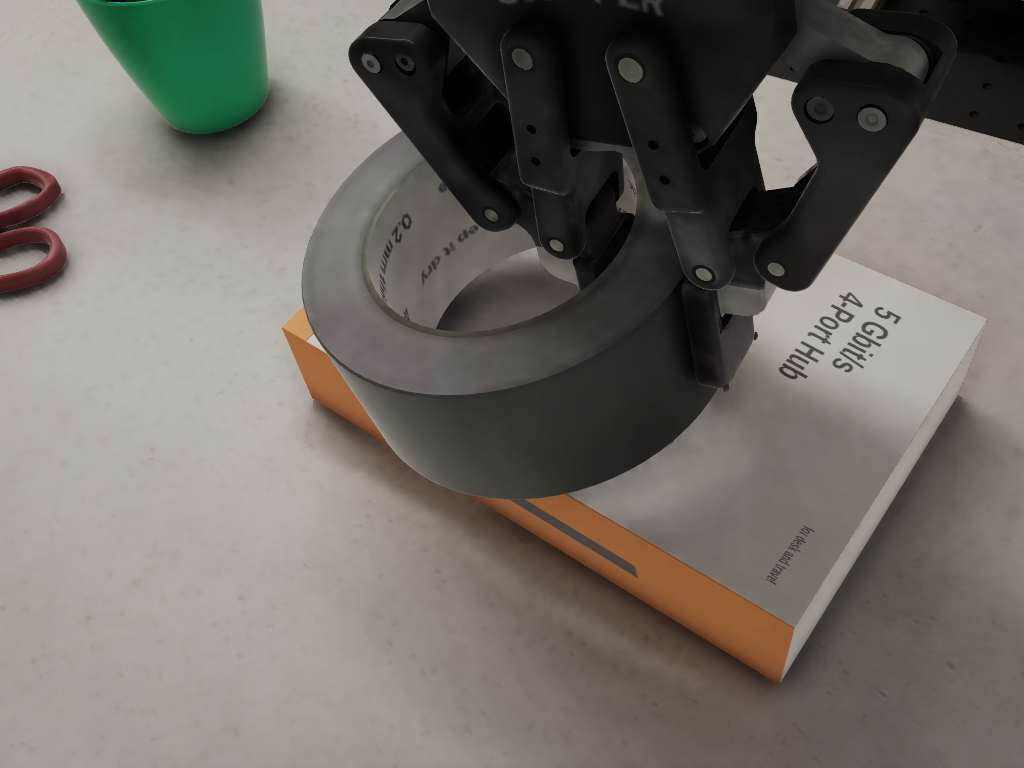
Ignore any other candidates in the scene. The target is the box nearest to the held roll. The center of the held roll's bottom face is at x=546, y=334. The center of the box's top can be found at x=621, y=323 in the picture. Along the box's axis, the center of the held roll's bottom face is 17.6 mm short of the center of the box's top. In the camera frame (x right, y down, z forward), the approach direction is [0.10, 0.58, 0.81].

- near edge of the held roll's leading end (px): x=552, y=497
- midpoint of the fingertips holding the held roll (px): x=676, y=346
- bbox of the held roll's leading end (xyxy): [368, 197, 739, 500]
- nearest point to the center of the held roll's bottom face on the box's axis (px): x=620, y=287
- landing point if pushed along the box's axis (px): x=550, y=368
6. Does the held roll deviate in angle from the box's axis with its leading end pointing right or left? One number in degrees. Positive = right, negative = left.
11
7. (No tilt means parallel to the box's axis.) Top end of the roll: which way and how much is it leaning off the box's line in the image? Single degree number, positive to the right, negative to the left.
-11°
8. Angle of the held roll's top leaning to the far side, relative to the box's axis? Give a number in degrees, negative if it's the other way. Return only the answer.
2
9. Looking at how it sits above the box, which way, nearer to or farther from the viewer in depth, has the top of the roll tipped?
Away from the viewer
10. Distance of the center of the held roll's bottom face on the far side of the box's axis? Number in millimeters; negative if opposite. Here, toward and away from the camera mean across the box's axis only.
-16
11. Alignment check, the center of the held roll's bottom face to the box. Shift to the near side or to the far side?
far side
